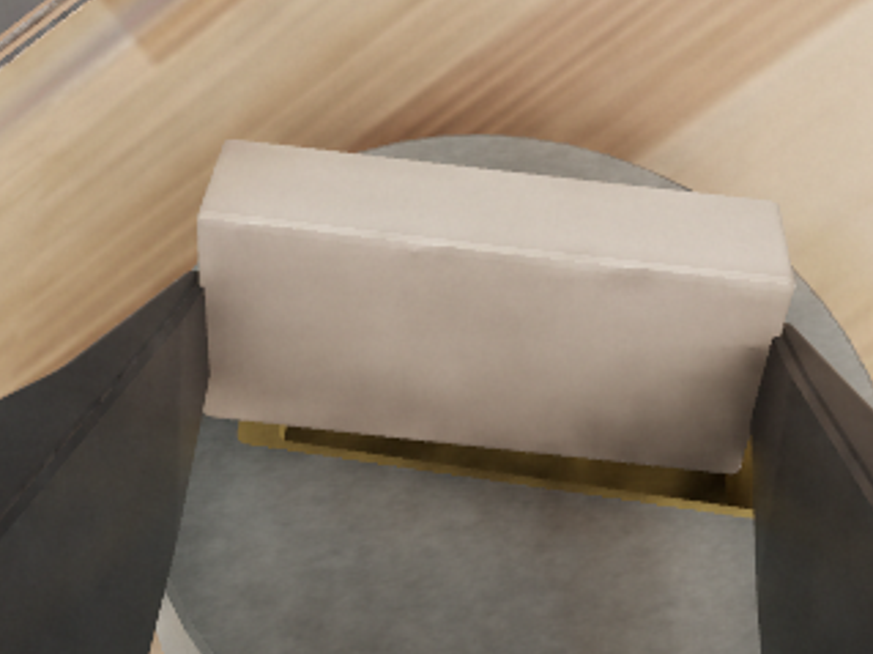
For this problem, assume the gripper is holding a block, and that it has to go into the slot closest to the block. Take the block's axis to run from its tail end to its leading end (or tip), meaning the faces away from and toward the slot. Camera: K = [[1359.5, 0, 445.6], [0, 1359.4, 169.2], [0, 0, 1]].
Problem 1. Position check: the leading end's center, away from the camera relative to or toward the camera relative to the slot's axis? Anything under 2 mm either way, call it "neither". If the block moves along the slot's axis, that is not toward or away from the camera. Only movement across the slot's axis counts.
Toward
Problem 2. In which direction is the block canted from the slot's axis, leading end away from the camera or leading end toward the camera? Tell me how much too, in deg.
Toward, 13°
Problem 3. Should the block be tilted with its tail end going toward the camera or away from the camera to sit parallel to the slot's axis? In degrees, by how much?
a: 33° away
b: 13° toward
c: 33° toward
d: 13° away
b
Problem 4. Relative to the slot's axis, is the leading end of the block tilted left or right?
Right
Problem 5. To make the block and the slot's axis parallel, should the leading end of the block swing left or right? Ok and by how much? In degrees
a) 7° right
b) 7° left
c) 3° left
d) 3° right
b
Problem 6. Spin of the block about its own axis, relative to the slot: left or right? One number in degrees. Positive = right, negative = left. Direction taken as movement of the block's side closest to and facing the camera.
0
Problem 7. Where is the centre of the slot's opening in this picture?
(529, 422)
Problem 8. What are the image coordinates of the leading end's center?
(473, 404)
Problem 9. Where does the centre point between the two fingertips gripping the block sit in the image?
(492, 351)
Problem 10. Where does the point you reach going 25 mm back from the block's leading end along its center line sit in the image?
(495, 232)
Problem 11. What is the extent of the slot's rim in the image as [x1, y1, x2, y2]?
[276, 334, 771, 514]
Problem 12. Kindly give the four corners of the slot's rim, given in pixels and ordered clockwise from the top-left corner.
(296, 334), (764, 407), (771, 514), (276, 439)
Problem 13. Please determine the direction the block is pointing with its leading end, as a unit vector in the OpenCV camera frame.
[-0.08, 0.81, 0.58]
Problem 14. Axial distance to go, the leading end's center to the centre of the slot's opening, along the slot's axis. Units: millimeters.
11.7 mm
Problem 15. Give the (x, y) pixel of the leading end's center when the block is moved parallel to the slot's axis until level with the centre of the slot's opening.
(458, 453)
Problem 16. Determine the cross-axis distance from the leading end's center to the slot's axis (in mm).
10.1 mm
